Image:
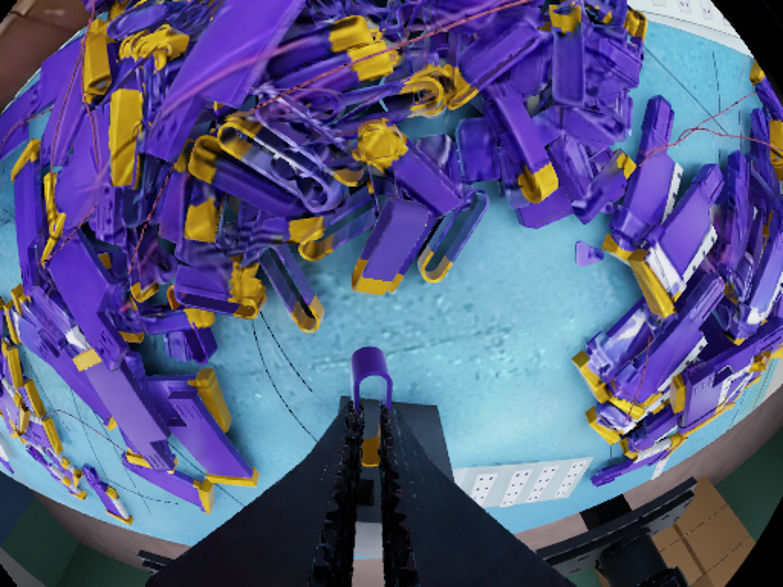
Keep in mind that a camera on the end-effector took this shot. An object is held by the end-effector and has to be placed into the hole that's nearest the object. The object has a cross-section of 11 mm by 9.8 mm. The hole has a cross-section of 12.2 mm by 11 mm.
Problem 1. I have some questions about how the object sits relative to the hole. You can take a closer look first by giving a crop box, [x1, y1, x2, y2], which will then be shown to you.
[280, 340, 460, 520]
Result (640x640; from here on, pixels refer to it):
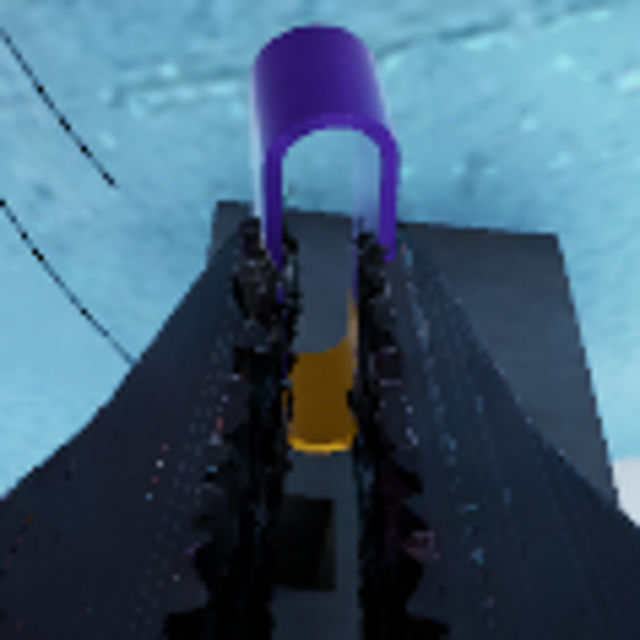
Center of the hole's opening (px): (280, 539)
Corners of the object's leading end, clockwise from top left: (275, 364), (346, 358), (365, 449), (288, 456)
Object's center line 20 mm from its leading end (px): (319, 261)
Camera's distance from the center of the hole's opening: 12.5 cm
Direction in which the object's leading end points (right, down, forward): [-0.05, 0.90, 0.43]
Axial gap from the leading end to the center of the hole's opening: 18.8 mm
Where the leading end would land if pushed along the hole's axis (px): (296, 520)

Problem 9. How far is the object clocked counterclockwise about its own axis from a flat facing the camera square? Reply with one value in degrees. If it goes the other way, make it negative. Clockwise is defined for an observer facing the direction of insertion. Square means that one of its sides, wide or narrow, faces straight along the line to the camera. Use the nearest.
8

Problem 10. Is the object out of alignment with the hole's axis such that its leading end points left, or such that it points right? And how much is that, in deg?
6° right

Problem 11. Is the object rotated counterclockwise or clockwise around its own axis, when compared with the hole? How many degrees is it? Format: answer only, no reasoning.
9° counterclockwise

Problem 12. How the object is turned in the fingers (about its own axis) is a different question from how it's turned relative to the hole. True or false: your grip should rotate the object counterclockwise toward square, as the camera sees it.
False

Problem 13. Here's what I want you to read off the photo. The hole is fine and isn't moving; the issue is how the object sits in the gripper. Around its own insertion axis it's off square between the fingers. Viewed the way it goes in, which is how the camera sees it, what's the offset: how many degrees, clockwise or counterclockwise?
9 degrees counterclockwise

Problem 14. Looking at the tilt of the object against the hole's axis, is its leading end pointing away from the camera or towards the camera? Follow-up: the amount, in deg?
6° away

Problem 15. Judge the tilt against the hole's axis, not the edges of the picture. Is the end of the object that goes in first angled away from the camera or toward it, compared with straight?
away

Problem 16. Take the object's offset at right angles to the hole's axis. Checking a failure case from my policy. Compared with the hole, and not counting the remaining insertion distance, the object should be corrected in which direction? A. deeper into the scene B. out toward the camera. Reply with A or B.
B
